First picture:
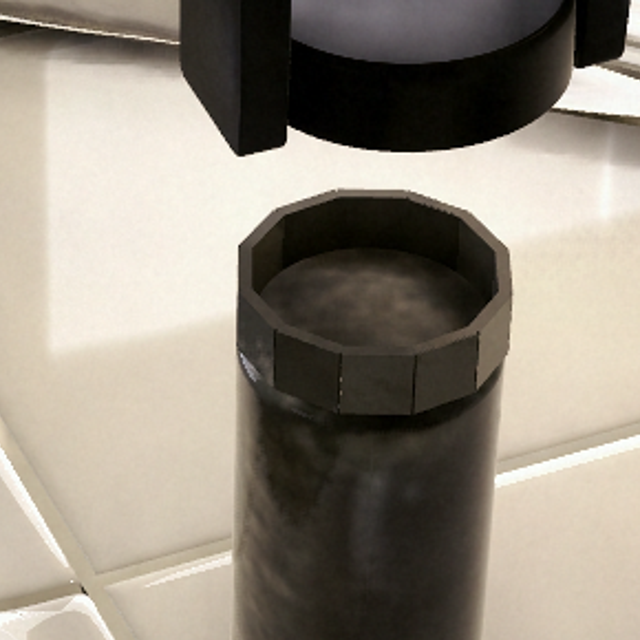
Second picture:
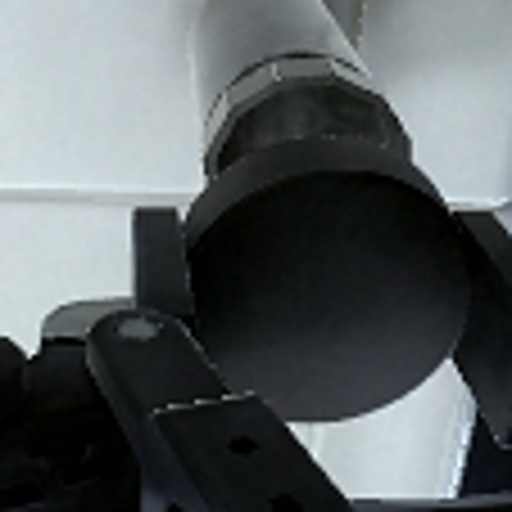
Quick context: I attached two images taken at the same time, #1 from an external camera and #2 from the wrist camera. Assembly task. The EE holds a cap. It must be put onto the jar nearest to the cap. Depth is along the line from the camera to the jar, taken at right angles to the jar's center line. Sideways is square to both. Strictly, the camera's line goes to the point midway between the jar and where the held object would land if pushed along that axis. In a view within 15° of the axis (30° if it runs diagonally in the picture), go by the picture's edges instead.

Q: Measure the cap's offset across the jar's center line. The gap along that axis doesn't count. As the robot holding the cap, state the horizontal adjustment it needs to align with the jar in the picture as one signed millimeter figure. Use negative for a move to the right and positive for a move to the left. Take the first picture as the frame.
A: +3 mm
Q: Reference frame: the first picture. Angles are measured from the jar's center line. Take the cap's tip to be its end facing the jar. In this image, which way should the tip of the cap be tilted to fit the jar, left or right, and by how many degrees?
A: Left, 3 degrees
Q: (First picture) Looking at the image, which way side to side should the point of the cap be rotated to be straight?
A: Left
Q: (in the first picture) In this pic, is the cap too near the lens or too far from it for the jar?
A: Too far
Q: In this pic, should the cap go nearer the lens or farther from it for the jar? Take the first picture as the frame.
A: Nearer
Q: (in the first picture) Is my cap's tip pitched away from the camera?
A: No.
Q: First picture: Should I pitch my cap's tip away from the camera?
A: Yes.
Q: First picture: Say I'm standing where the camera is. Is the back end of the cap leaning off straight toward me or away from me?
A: Away
